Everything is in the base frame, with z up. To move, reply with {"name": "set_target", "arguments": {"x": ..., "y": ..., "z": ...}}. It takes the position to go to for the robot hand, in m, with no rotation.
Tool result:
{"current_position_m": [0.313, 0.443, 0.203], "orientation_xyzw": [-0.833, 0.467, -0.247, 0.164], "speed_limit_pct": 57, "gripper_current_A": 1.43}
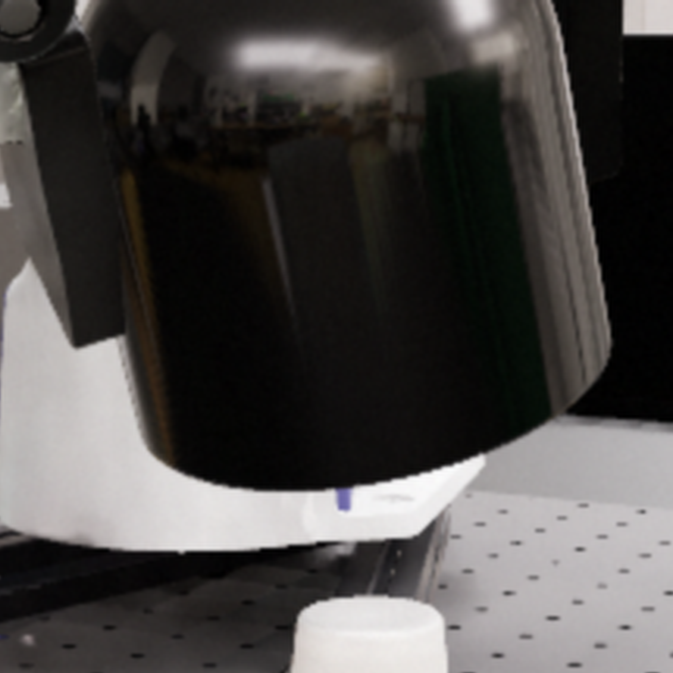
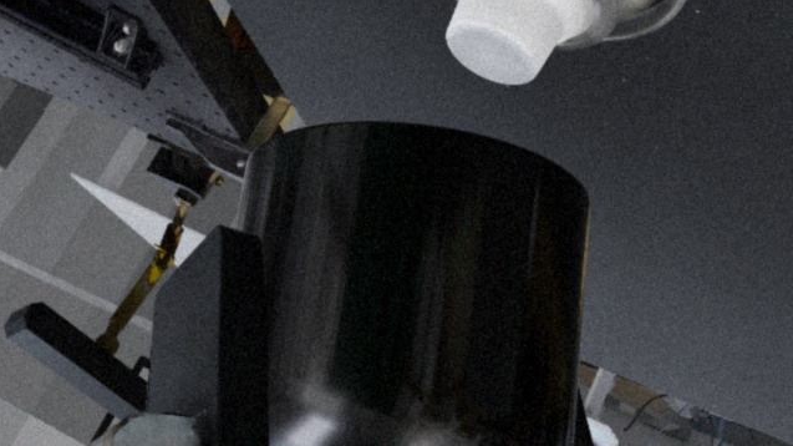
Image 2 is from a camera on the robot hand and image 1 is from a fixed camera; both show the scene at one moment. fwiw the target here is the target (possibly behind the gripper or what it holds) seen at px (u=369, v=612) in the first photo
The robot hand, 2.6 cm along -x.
{"name": "set_target", "arguments": {"x": 0.287, "y": 0.443, "z": 0.203}}
